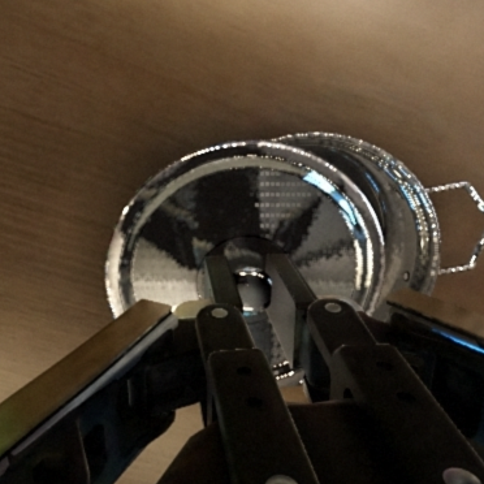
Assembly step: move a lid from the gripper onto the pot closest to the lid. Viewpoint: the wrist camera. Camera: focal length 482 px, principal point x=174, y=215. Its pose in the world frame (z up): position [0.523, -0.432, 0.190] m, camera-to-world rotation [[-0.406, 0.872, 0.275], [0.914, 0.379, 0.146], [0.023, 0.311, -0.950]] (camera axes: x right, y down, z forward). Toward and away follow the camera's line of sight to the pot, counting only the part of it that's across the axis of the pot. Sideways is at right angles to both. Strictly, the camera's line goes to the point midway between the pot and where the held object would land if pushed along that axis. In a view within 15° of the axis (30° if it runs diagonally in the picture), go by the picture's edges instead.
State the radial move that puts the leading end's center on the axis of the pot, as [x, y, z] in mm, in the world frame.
[-10.0, 19.4, 0.0]

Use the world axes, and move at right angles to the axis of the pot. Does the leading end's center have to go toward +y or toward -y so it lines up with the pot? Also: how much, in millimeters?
19 mm +y

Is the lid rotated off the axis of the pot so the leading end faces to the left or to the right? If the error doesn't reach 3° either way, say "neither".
neither

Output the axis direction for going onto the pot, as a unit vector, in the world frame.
[0.00, 0.00, -1.00]

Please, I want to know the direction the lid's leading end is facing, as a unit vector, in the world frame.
[-0.03, 0.01, -1.00]

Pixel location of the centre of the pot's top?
x=303, y=270

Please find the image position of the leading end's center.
x=243, y=276

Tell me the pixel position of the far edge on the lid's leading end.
x=298, y=377

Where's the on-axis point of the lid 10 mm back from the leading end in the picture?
x=248, y=289

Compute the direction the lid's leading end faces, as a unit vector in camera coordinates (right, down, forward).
[-0.01, -0.33, 0.94]

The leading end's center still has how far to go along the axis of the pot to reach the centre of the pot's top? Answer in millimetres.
2 mm

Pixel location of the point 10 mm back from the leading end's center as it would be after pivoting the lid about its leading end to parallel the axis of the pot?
x=248, y=289

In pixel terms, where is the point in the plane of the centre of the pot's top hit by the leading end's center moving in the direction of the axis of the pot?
x=243, y=274
